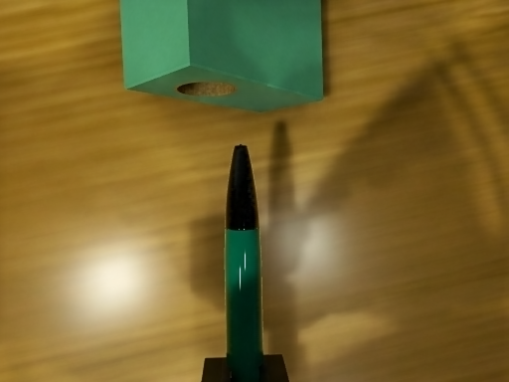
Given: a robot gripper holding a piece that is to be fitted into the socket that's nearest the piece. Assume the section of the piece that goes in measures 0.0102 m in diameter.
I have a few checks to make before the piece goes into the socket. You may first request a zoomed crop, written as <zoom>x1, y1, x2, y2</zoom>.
<zoom>60, 0, 370, 310</zoom>
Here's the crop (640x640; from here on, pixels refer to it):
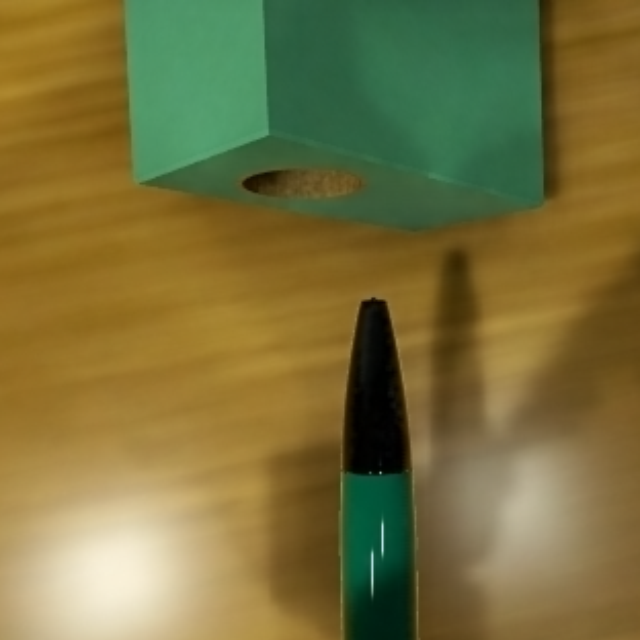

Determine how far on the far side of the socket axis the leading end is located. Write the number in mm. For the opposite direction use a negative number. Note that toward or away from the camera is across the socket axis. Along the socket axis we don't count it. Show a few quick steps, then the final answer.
Leading end at (373, 297), socket at (302, 185)
Gap along the axis ≈ 15.9 mm
Pushed straight in, it lands at (368, 174)
Its miss has a component of 9.3 px nearer to the camera
Scale that way ≈ 1.92 px/mm
Offset = 9.3 / 1.92 = 4.8 mm
Answer: -4.8

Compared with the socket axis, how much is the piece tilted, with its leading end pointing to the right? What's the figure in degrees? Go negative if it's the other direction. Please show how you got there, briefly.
Leading end at (373, 297)
30 mm back along its center line: (378, 525)
If it were straight, that would be at (381, 525)
The difference has a component of 3.7 px to the left
At about 7.55 px/mm, that's 3.7 / 7.55 = 0.5 mm
Its rear end leans asin(0.5 / 30) = 1° that way, so its leading end points to the right
Answer: 1
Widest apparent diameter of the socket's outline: 120 px
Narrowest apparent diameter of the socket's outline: 30 px
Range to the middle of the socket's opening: 10.3 cm
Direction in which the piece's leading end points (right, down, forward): [-0.02, -1.00, -0.05]
